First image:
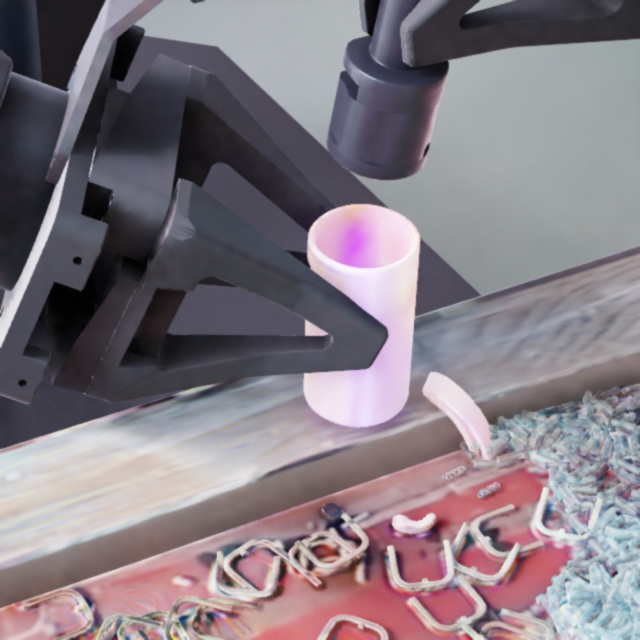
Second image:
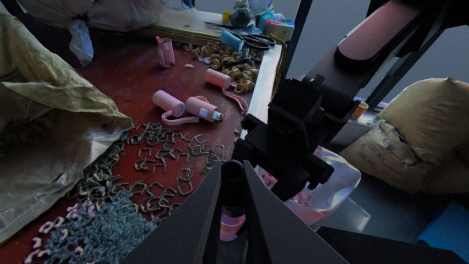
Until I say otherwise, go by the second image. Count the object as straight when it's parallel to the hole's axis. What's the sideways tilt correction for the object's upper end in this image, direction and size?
Right, 5°
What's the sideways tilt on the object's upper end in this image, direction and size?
Left, 5°
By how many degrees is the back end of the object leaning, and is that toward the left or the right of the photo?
5°, toward the left.
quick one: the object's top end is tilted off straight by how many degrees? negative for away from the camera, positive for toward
+6°
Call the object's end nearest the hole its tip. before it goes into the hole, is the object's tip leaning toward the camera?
no
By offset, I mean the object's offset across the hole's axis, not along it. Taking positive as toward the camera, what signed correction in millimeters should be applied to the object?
-2.4 mm
